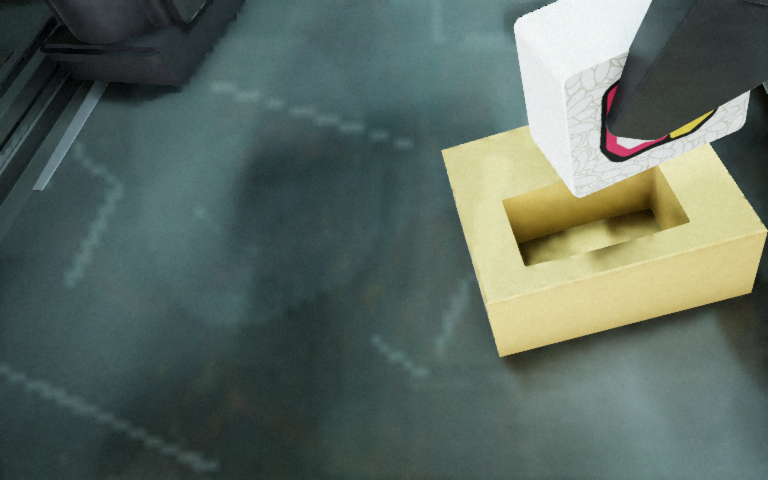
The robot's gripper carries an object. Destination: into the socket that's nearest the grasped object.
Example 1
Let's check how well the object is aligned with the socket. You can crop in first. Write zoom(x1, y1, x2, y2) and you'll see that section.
zoom(298, 0, 768, 470)
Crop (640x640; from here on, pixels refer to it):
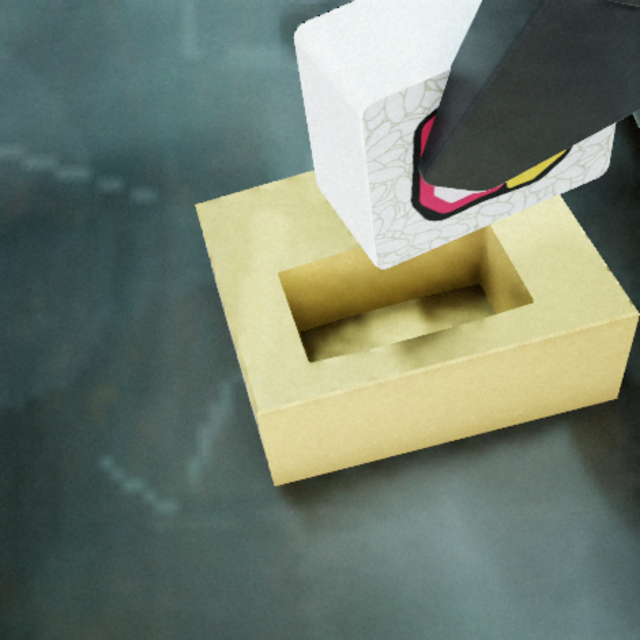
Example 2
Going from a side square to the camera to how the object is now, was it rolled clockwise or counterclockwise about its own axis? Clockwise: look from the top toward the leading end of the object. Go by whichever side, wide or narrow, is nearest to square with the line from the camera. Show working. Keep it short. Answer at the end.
Across its leading end, its midline runs from (345, 230) to (566, 135)
Square to the camera, that would run from (334, 189) to (588, 175)
So it's rolled about 29° counterclockwise
Answer: counterclockwise
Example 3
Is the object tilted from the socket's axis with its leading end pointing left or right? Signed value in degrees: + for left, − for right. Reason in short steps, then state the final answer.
Leading end at (455, 182)
30 mm back along its center line: (455, 13)
If it were straight, that would be at (460, 12)
The difference has a component of 5.6 px left
At about 8.41 px/mm, that's 5.6 / 8.41 = 0.7 mm
Its top leans asin(0.7 / 30) = 1° that way, so its leading end points right
Answer: -1
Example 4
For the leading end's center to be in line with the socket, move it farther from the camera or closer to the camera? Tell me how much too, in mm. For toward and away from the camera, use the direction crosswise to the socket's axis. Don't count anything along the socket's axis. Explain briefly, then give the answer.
Leading end at (455, 182), socket at (399, 286)
Gap along the axis ≈ 21.2 mm
Pushed straight in, it lands at (453, 274)
Its miss has a component of 11.8 px farther from the camera
Scale that way ≈ 4.56 px/mm
Offset = 11.8 / 4.56 = 2.6 mm
Answer: closer, 2.6 mm
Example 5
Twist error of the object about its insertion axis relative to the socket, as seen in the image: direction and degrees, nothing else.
counterclockwise 9°
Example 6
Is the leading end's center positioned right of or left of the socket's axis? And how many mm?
right, 8.7 mm
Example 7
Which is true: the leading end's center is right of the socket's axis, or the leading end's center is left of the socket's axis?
right
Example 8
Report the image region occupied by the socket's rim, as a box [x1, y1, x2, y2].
[276, 213, 536, 365]
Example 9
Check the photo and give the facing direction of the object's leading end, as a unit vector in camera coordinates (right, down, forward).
[0.27, 0.60, 0.75]
